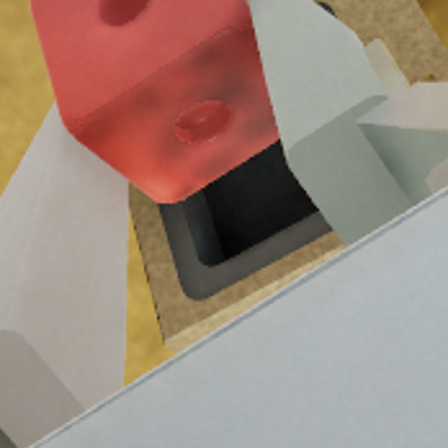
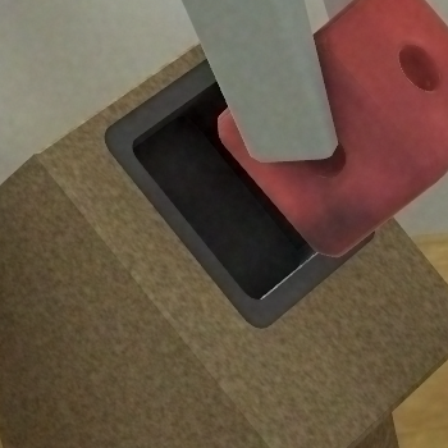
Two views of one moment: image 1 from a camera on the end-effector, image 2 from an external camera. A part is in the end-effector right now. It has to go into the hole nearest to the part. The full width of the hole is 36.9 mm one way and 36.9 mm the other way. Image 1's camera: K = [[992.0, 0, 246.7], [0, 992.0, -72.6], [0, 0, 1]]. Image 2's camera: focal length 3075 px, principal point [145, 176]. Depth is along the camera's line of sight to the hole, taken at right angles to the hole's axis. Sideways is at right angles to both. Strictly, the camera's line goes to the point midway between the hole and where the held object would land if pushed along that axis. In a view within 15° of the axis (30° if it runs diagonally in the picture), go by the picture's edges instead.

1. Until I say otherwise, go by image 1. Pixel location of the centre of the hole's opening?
[261, 139]
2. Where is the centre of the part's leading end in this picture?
[217, 94]
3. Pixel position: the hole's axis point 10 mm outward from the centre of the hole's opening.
[239, 115]
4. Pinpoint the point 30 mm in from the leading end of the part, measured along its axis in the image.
[133, 8]
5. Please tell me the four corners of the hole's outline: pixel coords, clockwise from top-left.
[153, 110], [312, 21], [387, 173], [202, 273]
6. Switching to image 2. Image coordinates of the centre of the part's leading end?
[304, 162]
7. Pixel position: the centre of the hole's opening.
[243, 184]
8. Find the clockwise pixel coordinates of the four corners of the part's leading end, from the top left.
[204, 130], [287, 59], [401, 191], [323, 269]
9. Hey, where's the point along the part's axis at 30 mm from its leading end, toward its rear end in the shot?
[409, 76]
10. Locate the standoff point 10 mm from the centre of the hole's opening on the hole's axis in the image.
[275, 157]
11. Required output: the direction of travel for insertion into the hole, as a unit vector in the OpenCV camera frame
[-0.56, 0.49, 0.67]
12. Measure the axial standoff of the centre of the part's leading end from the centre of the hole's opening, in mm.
13.4 mm
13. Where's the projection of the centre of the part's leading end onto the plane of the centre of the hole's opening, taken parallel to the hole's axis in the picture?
[261, 197]
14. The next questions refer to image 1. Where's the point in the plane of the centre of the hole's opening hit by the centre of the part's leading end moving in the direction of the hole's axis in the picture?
[247, 127]
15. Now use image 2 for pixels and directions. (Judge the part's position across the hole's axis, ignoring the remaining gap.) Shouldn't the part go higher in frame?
Yes
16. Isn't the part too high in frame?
No
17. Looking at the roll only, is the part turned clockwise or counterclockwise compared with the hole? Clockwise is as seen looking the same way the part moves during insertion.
counterclockwise
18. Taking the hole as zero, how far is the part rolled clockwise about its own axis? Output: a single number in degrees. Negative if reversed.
-3
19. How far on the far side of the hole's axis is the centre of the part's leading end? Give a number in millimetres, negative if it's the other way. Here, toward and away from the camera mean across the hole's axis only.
1.6
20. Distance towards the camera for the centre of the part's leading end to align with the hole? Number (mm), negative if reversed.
1.6
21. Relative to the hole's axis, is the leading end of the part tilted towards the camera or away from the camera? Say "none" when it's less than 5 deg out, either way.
none
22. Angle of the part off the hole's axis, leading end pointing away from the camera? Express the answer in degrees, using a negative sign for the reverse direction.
-1
